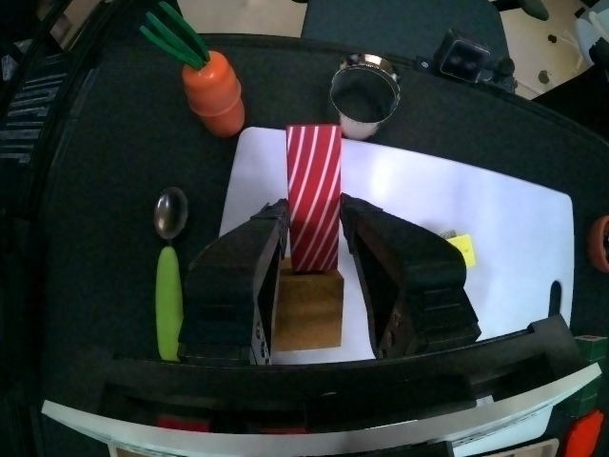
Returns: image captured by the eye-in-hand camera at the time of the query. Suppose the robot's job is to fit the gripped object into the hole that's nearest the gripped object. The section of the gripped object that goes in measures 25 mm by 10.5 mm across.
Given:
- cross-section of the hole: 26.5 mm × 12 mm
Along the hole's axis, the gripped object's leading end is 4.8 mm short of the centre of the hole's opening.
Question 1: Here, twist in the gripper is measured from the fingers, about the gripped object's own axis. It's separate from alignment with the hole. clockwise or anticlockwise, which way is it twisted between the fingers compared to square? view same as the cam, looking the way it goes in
anticlockwise
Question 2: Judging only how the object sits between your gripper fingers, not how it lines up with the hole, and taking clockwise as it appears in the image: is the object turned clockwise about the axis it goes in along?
No
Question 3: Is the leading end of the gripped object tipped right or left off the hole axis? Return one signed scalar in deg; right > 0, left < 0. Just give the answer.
0
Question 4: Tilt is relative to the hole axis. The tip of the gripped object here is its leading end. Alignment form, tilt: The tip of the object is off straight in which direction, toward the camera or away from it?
The tip is off straight by 13° away from the camera.
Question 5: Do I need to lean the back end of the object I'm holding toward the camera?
No.
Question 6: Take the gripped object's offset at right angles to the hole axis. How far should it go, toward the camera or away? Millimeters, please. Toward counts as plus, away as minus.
-4.9 mm
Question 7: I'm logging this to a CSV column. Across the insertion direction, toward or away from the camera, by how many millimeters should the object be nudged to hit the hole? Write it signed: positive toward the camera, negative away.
-4.9
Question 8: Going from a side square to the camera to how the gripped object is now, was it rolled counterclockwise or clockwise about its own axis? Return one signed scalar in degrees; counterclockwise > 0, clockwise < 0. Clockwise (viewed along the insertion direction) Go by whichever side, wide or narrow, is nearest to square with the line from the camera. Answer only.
8
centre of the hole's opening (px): (300, 271)
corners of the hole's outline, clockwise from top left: (277, 268), (321, 266), (325, 273), (278, 276)
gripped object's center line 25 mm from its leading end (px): (313, 225)
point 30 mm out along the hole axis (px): (300, 220)
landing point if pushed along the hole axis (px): (313, 274)
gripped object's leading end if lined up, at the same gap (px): (300, 263)
